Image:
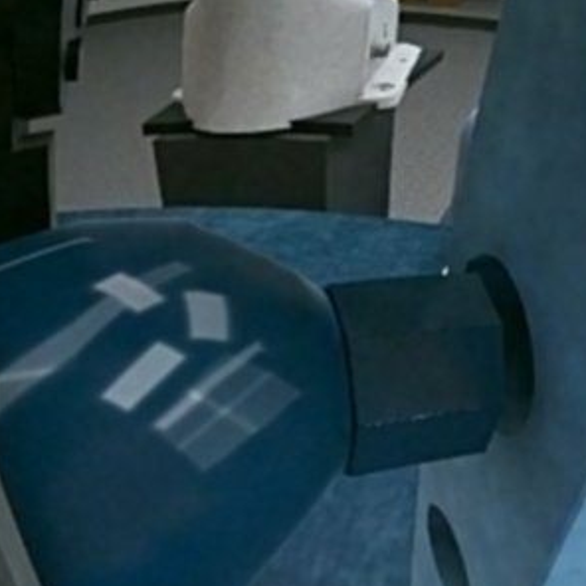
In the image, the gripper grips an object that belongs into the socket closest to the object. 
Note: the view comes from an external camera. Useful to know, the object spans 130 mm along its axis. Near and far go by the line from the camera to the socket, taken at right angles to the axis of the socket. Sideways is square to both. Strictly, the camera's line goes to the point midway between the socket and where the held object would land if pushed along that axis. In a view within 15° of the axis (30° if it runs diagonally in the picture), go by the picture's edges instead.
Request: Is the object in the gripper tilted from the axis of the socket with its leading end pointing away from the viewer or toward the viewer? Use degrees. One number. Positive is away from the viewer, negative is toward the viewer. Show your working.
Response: If it were straight, the object would be seen about 72° from end-on
It's seen about 67° from end-on
Its tail end leans 72 - 67 = 5° toward the viewer, so its leading end points away from the viewer
Answer: 5
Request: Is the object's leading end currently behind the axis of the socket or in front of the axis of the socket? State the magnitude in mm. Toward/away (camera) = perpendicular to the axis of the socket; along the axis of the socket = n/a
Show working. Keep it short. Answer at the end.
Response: Leading end at (467, 361), socket at (492, 346)
Gap along the axis ≈ 3.8 mm
Pushed straight in, it lands at (499, 355)
Its miss has a component of 5.1 px toward the viewer
Scale that way ≈ 3.07 px/mm
Offset = 5.1 / 3.07 = 1.7 mm
Answer: in front, 1.7 mm
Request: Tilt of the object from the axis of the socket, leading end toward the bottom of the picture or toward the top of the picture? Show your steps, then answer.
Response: Leading end at (467, 361)
30 mm back along its center line: (198, 410)
If it were straight, that would be at (204, 435)
The difference has a component of 25.9 px toward the top of the picture
At about 9.55 px/mm, that's 25.9 / 9.55 = 2.7 mm
Its tail end leans asin(2.7 / 30) = 5° that way, so its leading end points toward the bottom of the picture
Answer: down
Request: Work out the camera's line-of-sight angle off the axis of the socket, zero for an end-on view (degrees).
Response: 70°
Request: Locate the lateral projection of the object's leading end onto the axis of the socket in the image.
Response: (461, 352)
